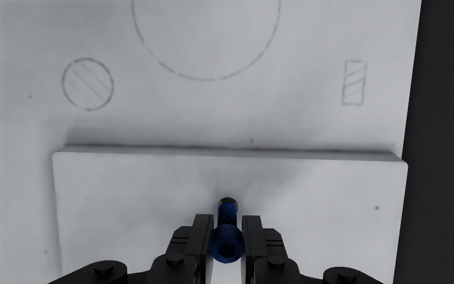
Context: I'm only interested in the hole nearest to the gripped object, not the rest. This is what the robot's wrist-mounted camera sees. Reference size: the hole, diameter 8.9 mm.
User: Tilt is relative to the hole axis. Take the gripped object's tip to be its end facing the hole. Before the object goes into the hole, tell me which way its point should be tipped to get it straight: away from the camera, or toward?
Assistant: Away
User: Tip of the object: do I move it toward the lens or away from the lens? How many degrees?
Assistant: Away from the lens, 9°
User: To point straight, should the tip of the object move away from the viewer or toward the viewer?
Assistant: away
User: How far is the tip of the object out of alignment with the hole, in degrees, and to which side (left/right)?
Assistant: 2 degrees, left
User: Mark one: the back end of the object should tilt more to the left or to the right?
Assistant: left
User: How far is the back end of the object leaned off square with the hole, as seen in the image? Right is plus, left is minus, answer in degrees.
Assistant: 2°
